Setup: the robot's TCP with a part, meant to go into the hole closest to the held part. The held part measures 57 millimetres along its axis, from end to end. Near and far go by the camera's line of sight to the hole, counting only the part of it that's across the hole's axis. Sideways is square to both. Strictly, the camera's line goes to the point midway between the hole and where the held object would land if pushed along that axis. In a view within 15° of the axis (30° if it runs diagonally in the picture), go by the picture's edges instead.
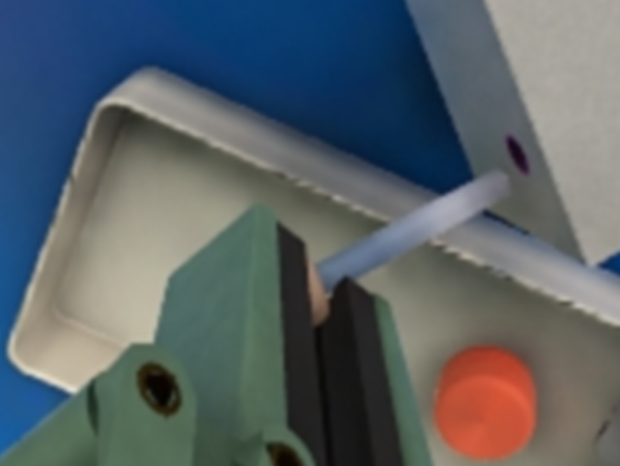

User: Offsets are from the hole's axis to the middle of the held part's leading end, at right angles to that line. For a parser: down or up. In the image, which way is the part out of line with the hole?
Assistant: down
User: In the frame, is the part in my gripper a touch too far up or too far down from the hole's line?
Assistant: down
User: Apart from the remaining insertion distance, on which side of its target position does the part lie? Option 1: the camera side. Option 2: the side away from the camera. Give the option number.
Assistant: 2
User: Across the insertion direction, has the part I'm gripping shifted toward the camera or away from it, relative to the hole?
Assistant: It has shifted away from the camera.
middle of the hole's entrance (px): (517, 154)
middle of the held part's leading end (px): (505, 180)
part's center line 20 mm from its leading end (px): (417, 226)
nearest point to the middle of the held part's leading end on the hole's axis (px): (509, 158)
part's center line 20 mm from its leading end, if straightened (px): (417, 225)
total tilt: 1°
